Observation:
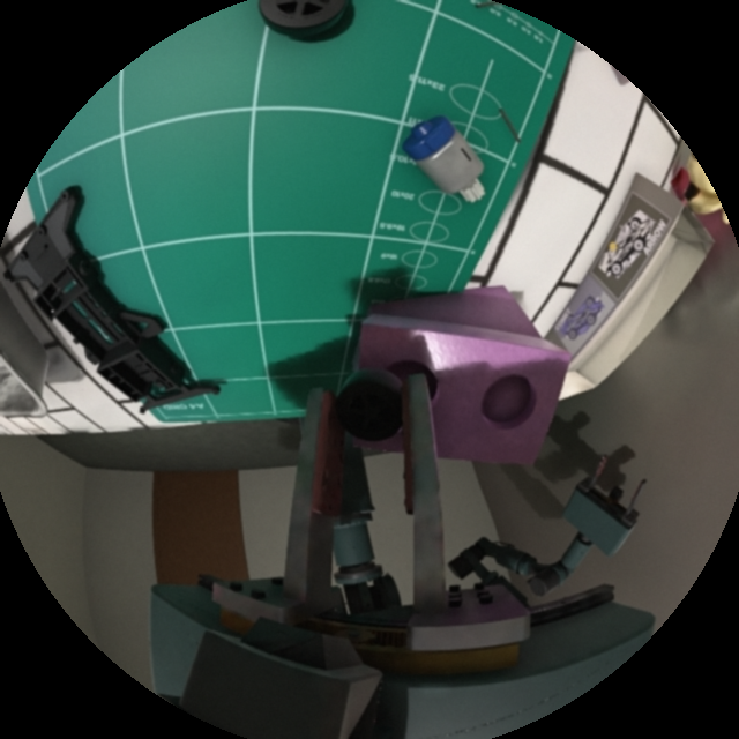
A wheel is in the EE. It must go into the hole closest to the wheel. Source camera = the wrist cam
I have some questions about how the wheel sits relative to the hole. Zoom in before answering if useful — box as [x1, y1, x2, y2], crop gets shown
[280, 300, 460, 480]
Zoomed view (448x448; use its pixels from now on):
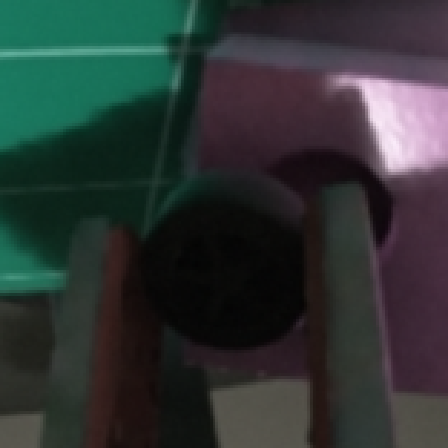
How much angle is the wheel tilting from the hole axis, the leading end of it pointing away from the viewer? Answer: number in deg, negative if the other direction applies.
-3
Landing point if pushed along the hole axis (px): (250, 206)
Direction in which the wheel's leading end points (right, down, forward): [0.18, -0.37, 0.91]
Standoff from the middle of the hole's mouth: 14.6 mm
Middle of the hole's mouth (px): (317, 225)
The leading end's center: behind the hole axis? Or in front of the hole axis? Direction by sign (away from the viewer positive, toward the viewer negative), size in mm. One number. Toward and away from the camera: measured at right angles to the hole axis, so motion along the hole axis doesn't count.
-0.9
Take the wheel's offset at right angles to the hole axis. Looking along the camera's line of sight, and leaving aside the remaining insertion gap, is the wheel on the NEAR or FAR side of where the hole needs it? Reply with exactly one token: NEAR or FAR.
NEAR
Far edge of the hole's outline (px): (302, 293)
